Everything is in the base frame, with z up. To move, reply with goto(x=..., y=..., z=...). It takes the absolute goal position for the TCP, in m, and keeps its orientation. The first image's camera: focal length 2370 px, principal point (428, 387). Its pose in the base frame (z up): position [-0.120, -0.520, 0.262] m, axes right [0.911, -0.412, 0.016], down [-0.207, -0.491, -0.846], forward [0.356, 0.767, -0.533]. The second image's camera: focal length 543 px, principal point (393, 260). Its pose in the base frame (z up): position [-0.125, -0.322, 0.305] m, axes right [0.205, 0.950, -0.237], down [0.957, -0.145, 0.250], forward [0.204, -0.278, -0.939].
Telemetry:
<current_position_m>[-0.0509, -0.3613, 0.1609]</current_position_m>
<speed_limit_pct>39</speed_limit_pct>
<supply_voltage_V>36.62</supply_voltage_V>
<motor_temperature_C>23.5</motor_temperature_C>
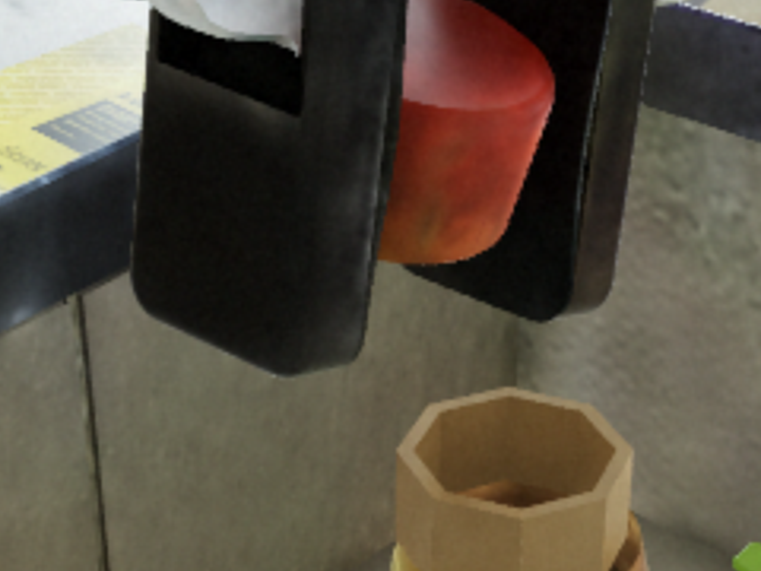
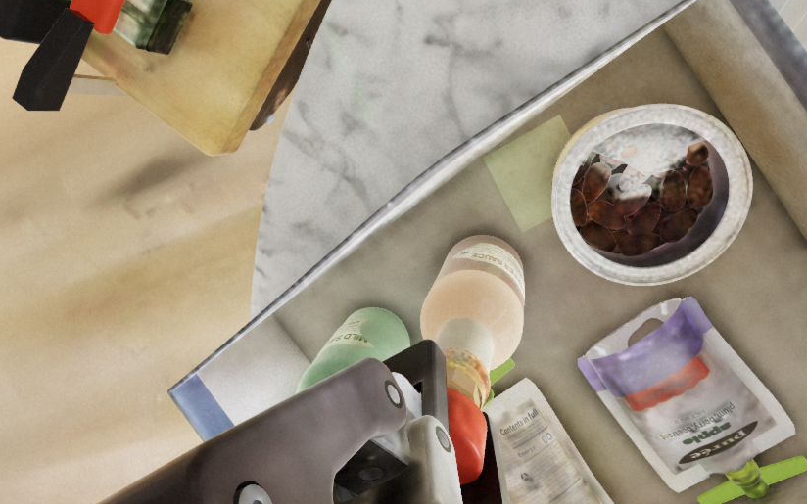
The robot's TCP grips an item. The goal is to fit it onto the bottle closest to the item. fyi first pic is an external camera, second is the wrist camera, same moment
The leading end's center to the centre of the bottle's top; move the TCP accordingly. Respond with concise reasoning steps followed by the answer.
Now at [-0.0509, -0.3613, 0.1609]
Move by [0.0119, -0.0051, -0.0269]
x: -0.0509 + 0.0119 = -0.0390
y: -0.3613 - 0.0051 = -0.3664
z: 0.1609 - 0.0269 = 0.1340
Final answer: goto(x=-0.0390, y=-0.3664, z=0.1340)
